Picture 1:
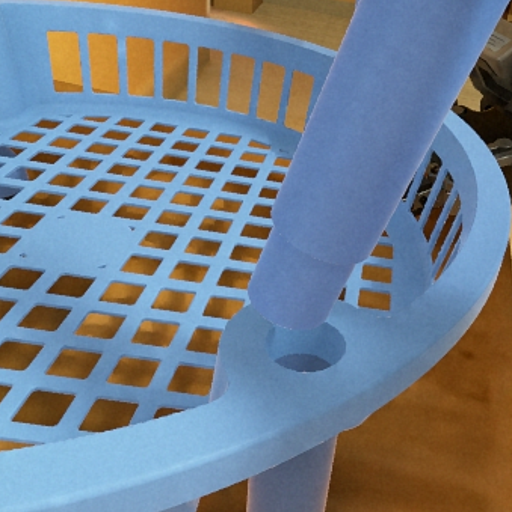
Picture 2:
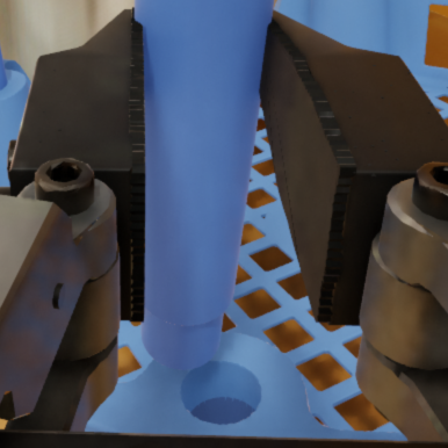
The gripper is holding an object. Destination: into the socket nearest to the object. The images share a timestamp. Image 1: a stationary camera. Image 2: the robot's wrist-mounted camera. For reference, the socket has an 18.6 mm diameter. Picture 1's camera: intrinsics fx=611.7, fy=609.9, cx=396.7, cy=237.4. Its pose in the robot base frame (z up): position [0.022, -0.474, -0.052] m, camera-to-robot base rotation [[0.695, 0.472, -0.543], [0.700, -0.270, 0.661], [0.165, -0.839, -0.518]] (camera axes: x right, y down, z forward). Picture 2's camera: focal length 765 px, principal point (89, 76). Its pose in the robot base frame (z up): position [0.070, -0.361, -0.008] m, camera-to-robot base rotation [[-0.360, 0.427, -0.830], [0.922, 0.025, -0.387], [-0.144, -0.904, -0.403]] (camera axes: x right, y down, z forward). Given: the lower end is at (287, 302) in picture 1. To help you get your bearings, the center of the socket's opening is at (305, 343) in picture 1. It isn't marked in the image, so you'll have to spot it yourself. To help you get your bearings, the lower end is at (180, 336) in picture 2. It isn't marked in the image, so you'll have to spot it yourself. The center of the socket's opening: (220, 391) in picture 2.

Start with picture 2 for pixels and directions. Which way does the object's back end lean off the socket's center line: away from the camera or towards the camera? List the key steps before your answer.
If it were straight, the object would be seen about 47° from end-on
It's seen about 33° from end-on
Its back end leans 47 - 33 = 14° towards the camera, so its lower end points away from the camera
Answer: towards
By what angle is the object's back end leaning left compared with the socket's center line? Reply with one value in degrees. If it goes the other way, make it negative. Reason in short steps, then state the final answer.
Lower end at (180, 336)
50 mm back along its center line: (190, 184)
If it were straight, that would be at (156, 146)
The difference has a component of 29.8 px right
At about 5.16 px/mm, that's 29.8 / 5.16 = 5.8 mm
Its back end leans asin(5.8 / 50) = 7° that way, so its lower end points left
Answer: -7
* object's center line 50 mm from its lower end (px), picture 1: (387, 95)
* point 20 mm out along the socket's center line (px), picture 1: (313, 274)
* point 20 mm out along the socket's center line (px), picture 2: (213, 325)
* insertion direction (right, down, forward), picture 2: [0.14, 0.90, 0.40]
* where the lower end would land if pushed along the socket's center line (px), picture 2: (187, 389)
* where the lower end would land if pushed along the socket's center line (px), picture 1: (282, 359)
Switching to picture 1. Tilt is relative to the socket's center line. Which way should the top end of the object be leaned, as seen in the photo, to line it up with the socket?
Left
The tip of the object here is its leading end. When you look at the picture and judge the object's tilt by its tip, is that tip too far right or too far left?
The tip is too far left.
